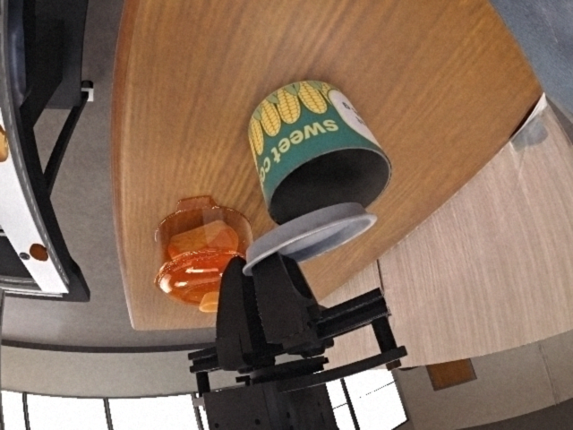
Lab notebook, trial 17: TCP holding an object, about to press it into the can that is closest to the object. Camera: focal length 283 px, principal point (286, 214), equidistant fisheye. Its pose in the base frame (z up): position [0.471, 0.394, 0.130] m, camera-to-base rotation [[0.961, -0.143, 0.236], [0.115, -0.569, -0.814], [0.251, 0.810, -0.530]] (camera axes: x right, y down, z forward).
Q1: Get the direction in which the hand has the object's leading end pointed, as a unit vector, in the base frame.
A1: [-0.15, 0.22, -0.96]

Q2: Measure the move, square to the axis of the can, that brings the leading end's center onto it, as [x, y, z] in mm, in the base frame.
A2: [16.6, 8.9, 0.0]

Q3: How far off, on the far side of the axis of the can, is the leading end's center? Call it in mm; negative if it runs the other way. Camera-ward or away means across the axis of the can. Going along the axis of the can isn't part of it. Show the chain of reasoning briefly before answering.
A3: Leading end at (305, 232), can at (332, 194)
Gap along the axis ≈ 13.7 mm
Pushed straight in, it lands at (297, 209)
Its miss has a component of 1.7 px away from the camera
Scale that way ≈ 1.1 px/mm
Offset = 1.7 / 1.1 = 1.5 mm
Answer: 1.5

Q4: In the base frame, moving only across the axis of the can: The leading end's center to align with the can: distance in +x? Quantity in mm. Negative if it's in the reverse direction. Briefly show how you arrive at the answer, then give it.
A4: Move right ≈ 18.8 mm, along [0.92, 0.40, 0.00]
Move away from the camera ≈ -1.6 mm, along [0.40, -0.92, 0.00]
x: 18.8 × 0.92 + -1.6 × 0.4 = 16.7 mm
Answer: 16.7

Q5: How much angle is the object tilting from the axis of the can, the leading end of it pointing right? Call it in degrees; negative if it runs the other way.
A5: -3

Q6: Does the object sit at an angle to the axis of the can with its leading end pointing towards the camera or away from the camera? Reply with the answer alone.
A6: towards

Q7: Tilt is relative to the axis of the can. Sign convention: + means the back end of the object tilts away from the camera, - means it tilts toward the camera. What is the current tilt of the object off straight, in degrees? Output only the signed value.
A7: +15

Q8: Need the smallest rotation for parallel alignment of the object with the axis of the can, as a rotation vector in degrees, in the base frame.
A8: [-13, -9, 0]
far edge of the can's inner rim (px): (339, 222)
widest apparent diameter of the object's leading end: 126 px
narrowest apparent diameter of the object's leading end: 28 px
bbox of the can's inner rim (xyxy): [269, 147, 388, 229]
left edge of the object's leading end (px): (248, 256)
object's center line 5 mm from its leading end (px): (309, 242)
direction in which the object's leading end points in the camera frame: [-0.36, -0.88, 0.30]
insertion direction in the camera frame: [-0.25, -0.81, 0.53]
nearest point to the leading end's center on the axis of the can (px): (341, 216)
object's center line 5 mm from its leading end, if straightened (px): (308, 241)
